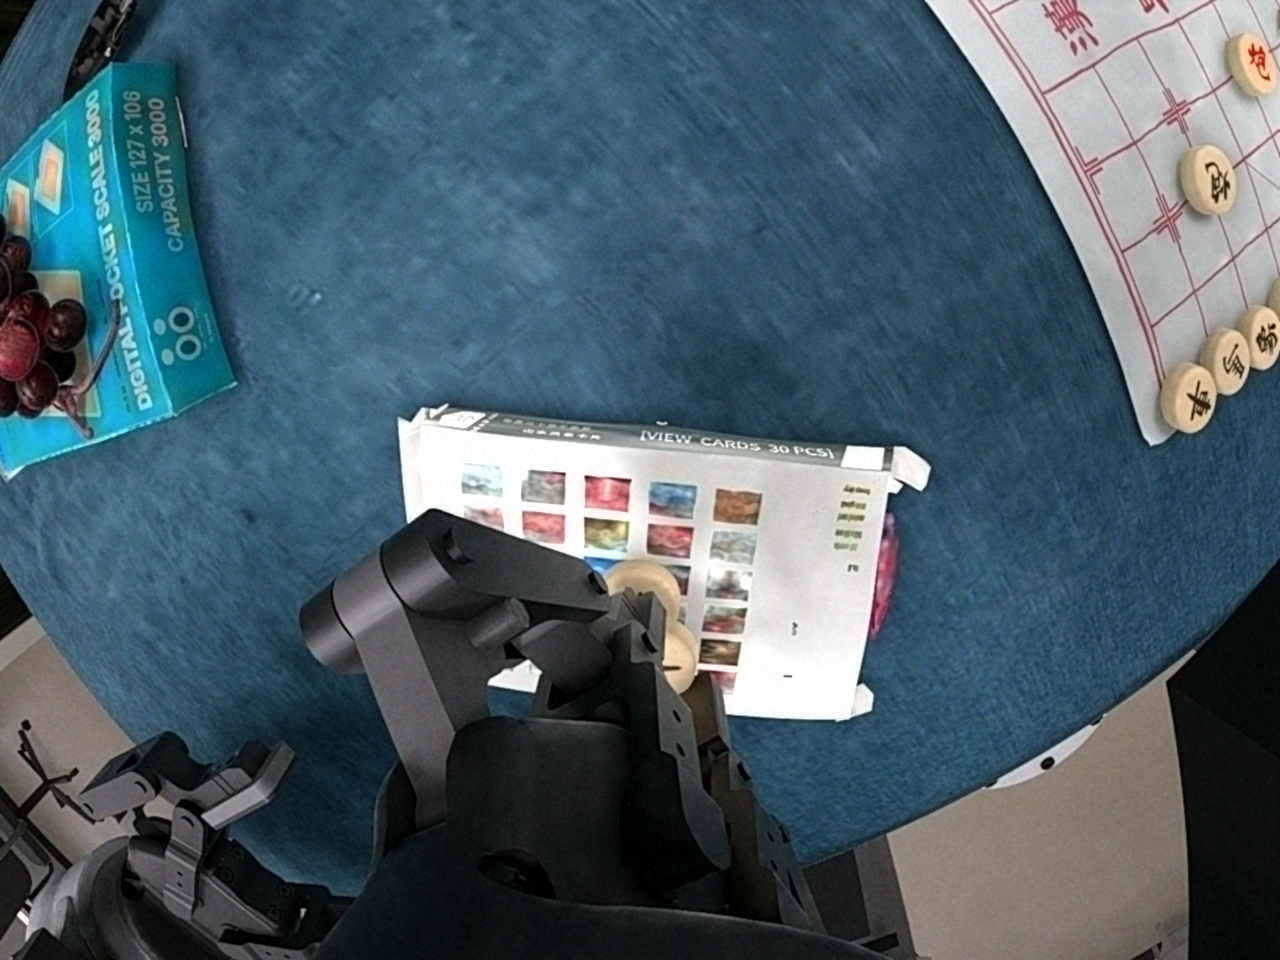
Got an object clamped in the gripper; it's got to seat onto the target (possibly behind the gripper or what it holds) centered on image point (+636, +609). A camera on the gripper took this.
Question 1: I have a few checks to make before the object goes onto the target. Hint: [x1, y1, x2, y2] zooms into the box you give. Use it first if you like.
[520, 520, 760, 760]
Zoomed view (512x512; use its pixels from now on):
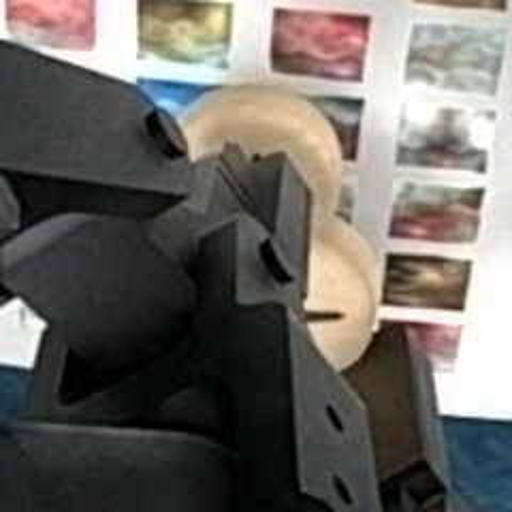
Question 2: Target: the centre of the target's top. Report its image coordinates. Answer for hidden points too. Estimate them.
(249, 191)
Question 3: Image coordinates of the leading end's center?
(291, 277)
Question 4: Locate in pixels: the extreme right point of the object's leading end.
(381, 293)
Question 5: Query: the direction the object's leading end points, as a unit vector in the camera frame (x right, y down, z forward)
[0.21, -0.24, 0.95]
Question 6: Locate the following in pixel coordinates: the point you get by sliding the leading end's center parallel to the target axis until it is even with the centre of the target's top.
(293, 250)
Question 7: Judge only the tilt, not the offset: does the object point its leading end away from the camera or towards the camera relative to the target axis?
Away
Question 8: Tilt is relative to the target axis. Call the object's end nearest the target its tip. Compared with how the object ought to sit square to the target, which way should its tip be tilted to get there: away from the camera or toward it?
Toward it
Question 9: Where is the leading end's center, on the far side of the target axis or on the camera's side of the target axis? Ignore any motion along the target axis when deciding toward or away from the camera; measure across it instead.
Far side
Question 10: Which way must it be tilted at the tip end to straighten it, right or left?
left
